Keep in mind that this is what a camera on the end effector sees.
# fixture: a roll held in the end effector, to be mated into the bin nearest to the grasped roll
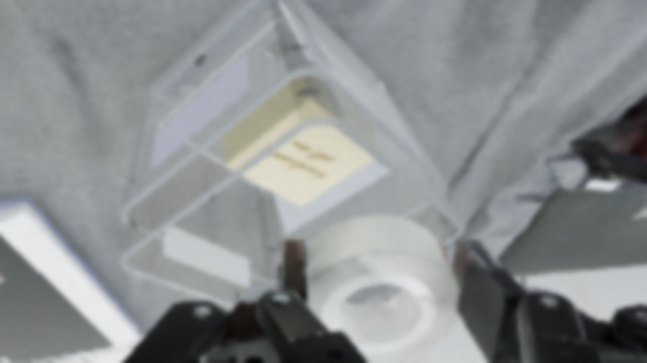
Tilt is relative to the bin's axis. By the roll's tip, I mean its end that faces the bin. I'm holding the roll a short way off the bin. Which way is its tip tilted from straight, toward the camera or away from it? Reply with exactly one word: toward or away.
away
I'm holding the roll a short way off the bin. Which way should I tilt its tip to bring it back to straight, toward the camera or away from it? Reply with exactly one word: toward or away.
toward
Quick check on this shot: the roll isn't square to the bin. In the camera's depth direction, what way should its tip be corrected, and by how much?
Toward the camera, 21°
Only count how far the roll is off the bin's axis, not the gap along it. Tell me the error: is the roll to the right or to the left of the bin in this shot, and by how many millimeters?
To the right, 22.9 millimeters
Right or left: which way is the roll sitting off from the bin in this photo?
right
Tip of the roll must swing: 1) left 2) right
1
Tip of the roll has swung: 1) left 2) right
2
